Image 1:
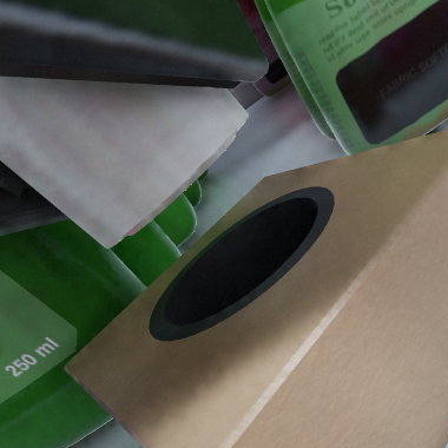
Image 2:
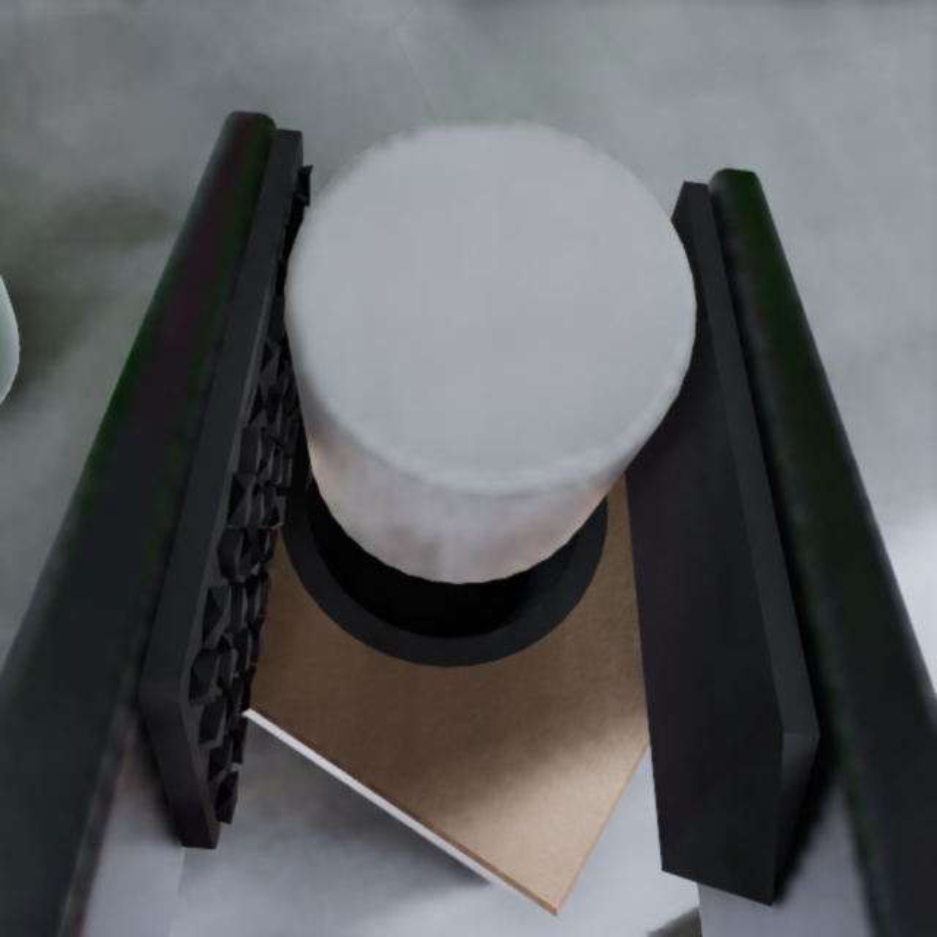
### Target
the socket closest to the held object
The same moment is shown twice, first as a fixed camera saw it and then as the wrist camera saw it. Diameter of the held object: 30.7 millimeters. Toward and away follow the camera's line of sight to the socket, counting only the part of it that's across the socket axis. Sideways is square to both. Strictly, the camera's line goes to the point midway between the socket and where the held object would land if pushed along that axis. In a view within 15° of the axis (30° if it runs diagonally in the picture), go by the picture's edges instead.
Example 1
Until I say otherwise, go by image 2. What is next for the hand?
Tilt the held object's back end 7° to the right, pivoting on its bottom. Shift the held object 1.3 mm to the right and 2.8 mm toward the bottom of the picture. Then guide it straight in.
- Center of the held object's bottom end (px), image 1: (183, 185)
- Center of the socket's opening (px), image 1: (239, 256)
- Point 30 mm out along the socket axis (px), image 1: (94, 88)
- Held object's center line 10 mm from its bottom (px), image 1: (130, 132)
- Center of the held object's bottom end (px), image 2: (459, 437)
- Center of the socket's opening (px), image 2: (447, 496)
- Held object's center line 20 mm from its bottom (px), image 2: (477, 363)
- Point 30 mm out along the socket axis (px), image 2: (510, 413)
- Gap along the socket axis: 13.7 mm
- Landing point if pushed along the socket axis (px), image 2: (436, 473)
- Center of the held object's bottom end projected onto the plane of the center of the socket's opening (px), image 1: (238, 250)
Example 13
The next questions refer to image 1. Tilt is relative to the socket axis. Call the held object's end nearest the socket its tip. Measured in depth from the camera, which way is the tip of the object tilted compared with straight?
Toward the camera
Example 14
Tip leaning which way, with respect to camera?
Toward the camera.
